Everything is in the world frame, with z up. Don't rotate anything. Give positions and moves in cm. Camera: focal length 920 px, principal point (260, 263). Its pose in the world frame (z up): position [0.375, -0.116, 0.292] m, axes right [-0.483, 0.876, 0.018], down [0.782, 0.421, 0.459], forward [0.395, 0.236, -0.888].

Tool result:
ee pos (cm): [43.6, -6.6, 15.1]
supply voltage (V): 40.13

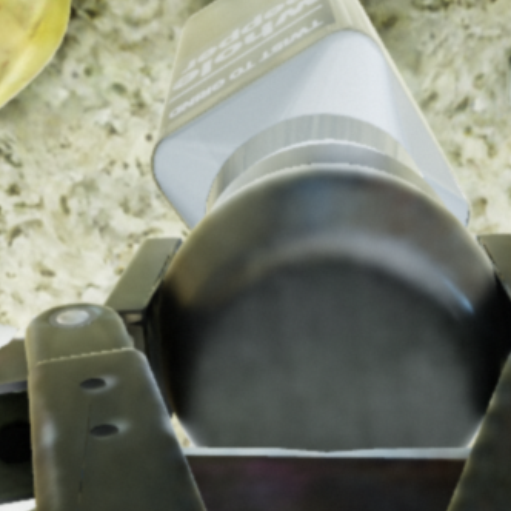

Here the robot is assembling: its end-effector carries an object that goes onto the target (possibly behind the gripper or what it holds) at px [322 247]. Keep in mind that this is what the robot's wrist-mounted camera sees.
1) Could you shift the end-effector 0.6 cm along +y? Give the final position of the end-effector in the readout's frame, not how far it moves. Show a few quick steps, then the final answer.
Now at [43.6, -6.6, 15.1]
Move by [0.0, 0.6, 0.0]
x: 43.6 + 0.0 = 43.6
y: -6.6 + 0.6 = -6.0
z: 15.1 + 0.0 = 15.1
Answer: [43.6, -6.0, 15.1]

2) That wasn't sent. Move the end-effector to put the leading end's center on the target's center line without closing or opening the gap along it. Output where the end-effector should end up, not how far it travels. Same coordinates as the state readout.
[43.5, -6.7, 15.1]

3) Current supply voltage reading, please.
40.13 V
